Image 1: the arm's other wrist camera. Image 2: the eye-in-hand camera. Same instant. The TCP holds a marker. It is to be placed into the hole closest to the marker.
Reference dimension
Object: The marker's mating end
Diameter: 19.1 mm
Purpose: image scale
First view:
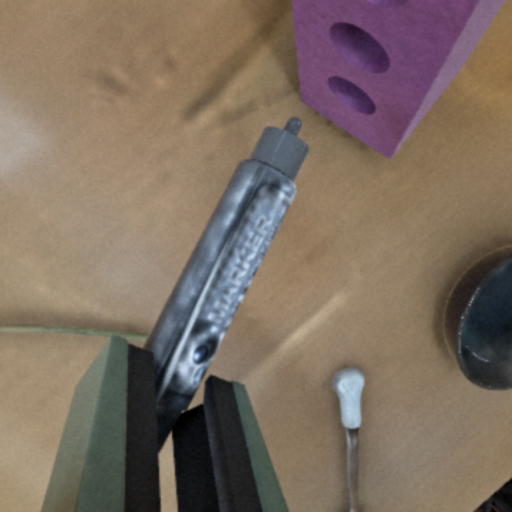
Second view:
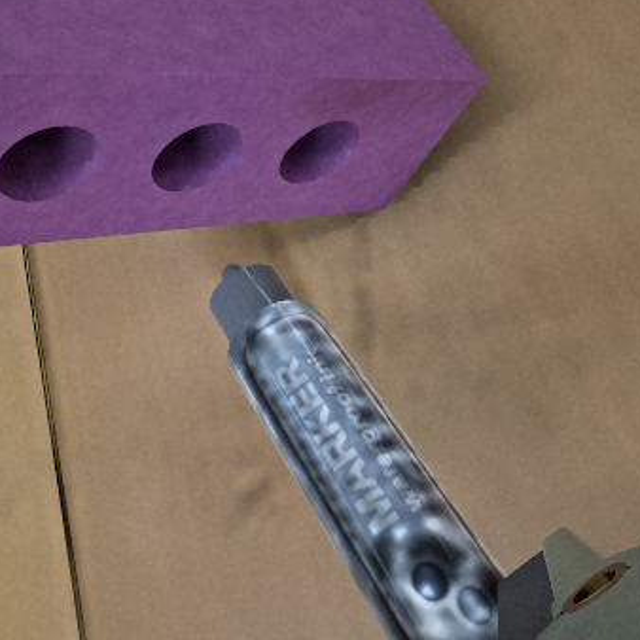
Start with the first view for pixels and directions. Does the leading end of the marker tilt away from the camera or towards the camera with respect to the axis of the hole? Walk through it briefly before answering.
If it were straight, the marker would be seen about 76° from end-on
It's seen about 69° from end-on
Its rear end leans 76 - 69 = 7° towards the camera, so its leading end points away from the camera
Answer: away

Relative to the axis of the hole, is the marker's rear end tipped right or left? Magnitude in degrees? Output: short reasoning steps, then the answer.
Leading end at (297, 117)
50 mm back along its center line: (219, 272)
If it were straight, that would be at (194, 255)
The difference has a component of 28.9 px right
At about 3.42 px/mm, that's 28.9 / 3.42 = 8.5 mm
Its rear end leans asin(8.5 / 50) = 10° that way, so its leading end points left
Answer: right, 10°

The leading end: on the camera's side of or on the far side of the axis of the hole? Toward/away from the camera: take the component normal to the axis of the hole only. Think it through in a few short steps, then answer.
The first view: leading end at (297, 117), hole at (358, 48)
The second view: leading end at (227, 267), hole at (197, 158)
Let g be the gap along the axis, d the offset away from the first view's camera, and s the offset to the right in the first view
s ≈ -2.3 mm
In the first view it looks 23.3 mm out along the axis: 0.91 g + 0.41 d = 23.3
In the second view it looks -5.1 mm across the axis (right is positive): 0.57 d + 0.82 s = -5.1
Solving: g = 28.1 mm, d = -5.6 mm
Answer: camera's side

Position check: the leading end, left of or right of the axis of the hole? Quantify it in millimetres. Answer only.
left, 2.3 mm
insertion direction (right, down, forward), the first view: [0.60, -0.80, -0.09]
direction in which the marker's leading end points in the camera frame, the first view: [0.45, -0.89, 0.03]
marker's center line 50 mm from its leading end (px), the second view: (361, 475)
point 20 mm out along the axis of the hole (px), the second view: (237, 230)
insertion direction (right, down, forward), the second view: [-0.42, -0.77, 0.49]
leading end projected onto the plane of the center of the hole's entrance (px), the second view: (172, 162)
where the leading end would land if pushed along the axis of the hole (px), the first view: (358, 36)

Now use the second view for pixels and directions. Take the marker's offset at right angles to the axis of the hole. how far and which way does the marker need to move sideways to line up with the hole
5.2 mm right

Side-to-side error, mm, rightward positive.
-5.2 mm
